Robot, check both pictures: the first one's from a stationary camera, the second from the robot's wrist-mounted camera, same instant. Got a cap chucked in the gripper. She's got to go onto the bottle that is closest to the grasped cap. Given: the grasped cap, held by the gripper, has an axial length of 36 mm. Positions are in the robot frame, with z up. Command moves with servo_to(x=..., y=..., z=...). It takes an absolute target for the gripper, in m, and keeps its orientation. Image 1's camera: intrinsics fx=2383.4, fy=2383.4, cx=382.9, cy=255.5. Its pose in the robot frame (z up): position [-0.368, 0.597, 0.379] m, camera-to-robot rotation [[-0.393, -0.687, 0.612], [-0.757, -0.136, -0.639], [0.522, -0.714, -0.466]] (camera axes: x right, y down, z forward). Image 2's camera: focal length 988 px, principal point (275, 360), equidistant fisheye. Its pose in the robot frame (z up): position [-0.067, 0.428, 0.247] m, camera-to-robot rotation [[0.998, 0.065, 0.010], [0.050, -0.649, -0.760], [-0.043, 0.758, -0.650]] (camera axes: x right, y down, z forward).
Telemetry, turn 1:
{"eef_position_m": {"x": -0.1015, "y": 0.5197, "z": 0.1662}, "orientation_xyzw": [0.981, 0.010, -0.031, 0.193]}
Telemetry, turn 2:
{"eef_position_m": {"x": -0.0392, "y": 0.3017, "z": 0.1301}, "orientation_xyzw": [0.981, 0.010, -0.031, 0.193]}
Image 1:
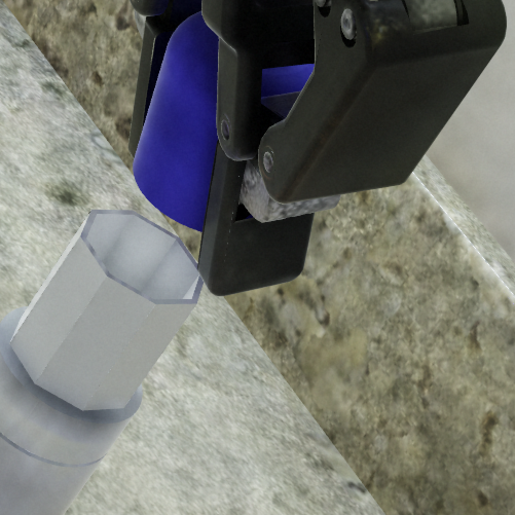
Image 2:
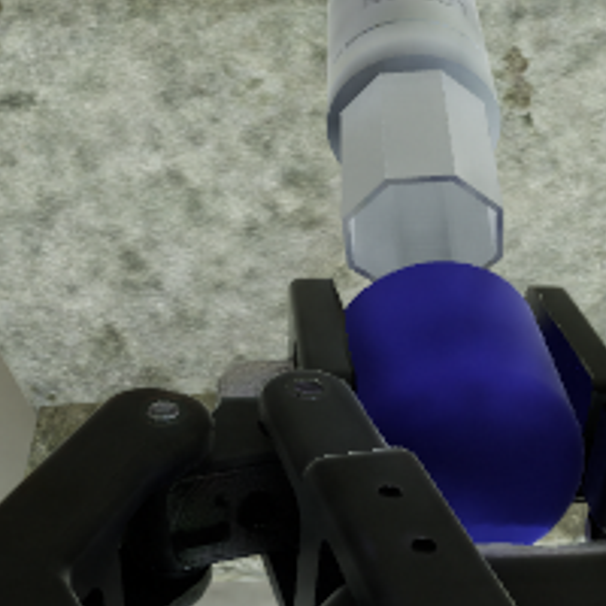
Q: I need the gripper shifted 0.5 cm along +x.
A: servo_to(x=-0.0342, y=0.3017, z=0.1301)
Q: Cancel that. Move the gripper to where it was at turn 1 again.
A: servo_to(x=-0.1015, y=0.5197, z=0.1662)
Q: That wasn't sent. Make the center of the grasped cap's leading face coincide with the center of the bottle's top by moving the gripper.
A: servo_to(x=-0.0408, y=0.3086, z=0.1087)
